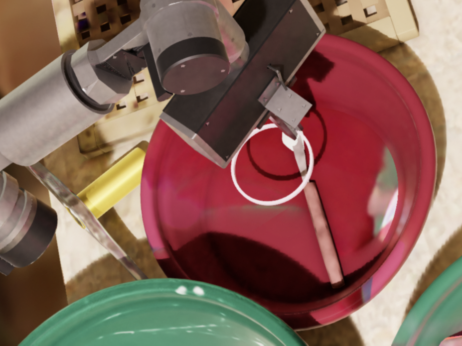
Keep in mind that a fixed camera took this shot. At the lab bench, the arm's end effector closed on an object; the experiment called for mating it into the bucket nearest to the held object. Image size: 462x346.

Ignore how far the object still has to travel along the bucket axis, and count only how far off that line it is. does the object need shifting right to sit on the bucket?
yes
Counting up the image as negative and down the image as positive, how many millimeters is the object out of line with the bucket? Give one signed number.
-12 mm
